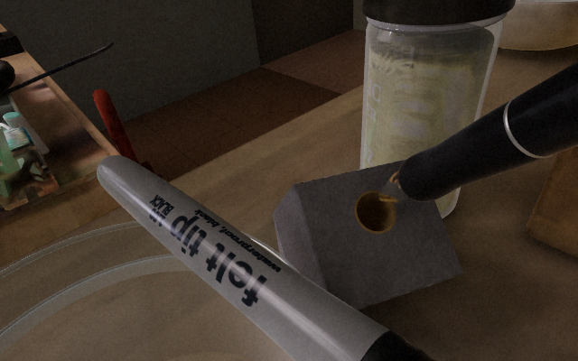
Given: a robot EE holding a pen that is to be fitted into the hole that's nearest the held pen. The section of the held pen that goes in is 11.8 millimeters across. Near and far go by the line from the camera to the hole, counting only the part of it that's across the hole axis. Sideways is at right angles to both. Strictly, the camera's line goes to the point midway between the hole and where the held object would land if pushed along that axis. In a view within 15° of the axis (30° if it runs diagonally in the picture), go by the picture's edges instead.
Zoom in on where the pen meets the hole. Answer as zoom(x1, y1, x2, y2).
zoom(310, 80, 470, 240)
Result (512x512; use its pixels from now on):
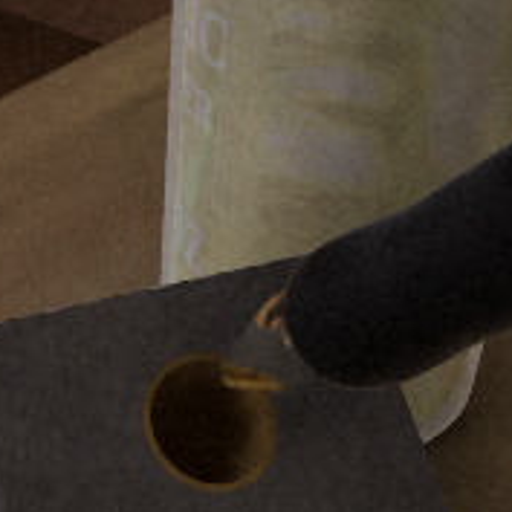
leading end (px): [231, 374]
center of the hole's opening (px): [210, 421]
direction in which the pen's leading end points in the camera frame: [-0.24, 0.26, 0.93]
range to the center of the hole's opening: 12.1 cm
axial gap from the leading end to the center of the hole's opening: 8.2 mm
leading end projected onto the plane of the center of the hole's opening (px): [194, 396]
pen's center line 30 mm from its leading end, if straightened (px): [423, 255]
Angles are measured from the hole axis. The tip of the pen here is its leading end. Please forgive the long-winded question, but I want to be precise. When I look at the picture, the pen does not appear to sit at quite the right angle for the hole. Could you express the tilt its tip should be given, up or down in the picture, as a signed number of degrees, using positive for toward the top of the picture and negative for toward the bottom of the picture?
-3°
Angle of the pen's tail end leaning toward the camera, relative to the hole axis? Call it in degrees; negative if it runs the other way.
0
